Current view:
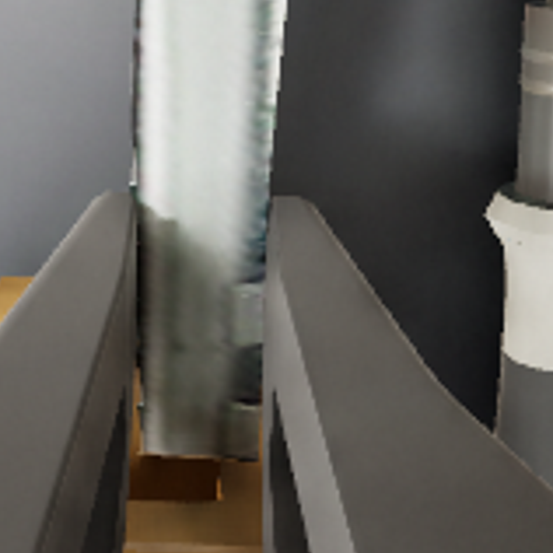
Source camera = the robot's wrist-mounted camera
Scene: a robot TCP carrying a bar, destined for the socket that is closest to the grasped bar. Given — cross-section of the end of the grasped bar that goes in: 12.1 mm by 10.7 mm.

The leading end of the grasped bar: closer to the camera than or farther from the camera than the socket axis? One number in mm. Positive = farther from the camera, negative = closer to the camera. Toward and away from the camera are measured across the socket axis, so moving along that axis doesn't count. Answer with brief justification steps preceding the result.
Leading end at (200, 414), socket at (148, 460)
Gap along the axis ≈ 3.3 mm
Pushed straight in, it lands at (199, 450)
Its miss has a component of 12.1 px farther from the camera
Scale that way ≈ 5.42 px/mm
Offset = 12.1 / 5.42 = 2.2 mm
Answer: 2.2
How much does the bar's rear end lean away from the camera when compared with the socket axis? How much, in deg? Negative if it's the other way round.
-19
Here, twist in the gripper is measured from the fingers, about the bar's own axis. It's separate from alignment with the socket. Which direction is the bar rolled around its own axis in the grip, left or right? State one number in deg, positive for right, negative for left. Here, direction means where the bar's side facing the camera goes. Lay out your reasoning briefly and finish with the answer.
Across its leading end, its midline runs from (142, 410) to (259, 417)
Square in the fingers, that would run from (142, 411) to (259, 416)
So it's rolled about 2° left
Answer: -2
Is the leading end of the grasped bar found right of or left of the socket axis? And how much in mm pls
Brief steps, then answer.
Leading end at (200, 414), socket at (148, 460)
Gap along the axis ≈ 3.3 mm
Pushed straight in, it lands at (199, 450)
Its miss has a component of 50.1 px right
Scale that way ≈ 11.38 px/mm
Offset = 50.1 / 11.38 = 4.4 mm
Answer: Right, 4.4 mm
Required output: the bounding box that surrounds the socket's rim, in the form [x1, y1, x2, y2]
[68, 421, 220, 504]
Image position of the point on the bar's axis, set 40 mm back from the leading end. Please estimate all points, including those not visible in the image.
(216, 14)
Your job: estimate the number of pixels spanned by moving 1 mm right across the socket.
11.5
